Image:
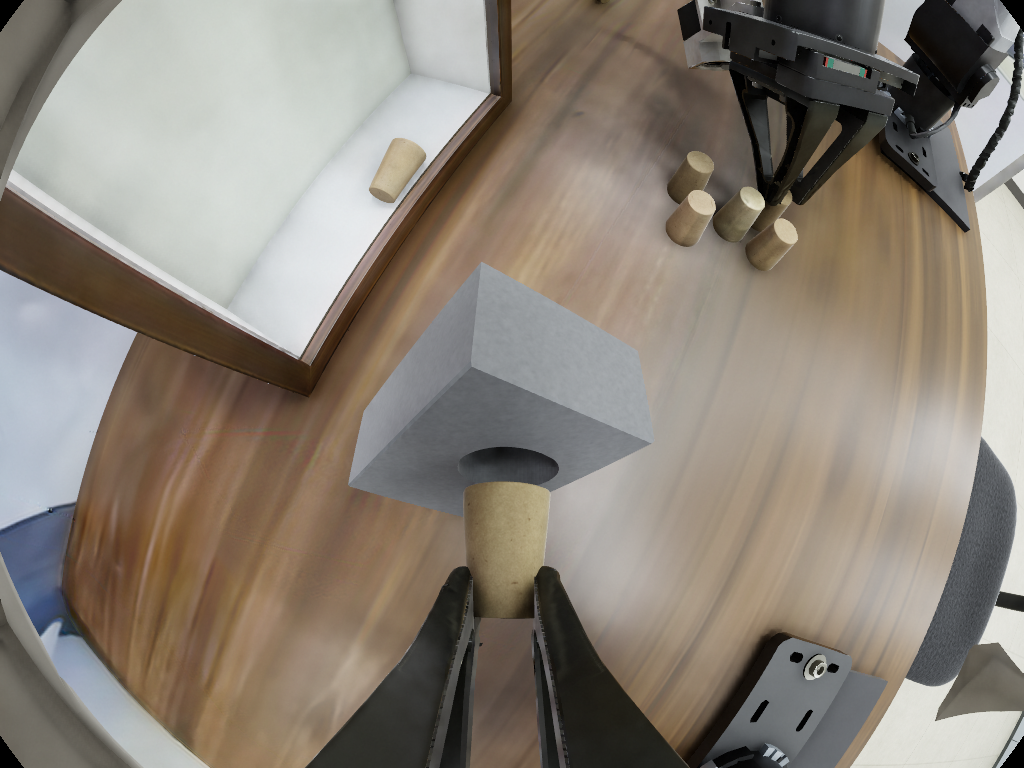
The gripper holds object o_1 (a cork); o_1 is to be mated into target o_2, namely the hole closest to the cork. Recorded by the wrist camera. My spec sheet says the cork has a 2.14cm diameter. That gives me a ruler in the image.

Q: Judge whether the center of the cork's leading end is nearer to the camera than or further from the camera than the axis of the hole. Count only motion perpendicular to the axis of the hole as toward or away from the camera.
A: nearer

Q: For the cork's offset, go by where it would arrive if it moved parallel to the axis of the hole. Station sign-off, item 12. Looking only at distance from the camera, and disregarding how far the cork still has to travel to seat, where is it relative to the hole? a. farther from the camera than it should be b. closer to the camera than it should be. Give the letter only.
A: b

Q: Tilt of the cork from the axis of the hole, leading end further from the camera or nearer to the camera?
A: nearer

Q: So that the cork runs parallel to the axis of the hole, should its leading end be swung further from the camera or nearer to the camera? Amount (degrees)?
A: 6° further

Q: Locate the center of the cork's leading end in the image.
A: (506, 493)

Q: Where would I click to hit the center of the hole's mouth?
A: (507, 469)

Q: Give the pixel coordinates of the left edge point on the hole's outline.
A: (457, 468)

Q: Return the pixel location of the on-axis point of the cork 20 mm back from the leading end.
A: (504, 574)

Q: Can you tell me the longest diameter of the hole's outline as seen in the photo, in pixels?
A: 101

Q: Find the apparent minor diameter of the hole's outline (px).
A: 41

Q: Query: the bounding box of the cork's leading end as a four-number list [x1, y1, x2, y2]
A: [463, 480, 550, 503]

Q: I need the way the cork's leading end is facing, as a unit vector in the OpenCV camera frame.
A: [0.02, -0.87, 0.49]

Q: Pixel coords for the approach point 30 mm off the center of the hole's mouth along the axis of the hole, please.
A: (505, 584)

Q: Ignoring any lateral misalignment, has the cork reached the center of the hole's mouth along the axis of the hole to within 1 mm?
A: no

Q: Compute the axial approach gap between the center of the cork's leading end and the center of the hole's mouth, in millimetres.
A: 7.7

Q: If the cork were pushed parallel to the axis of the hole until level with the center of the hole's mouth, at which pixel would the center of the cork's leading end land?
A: (507, 464)
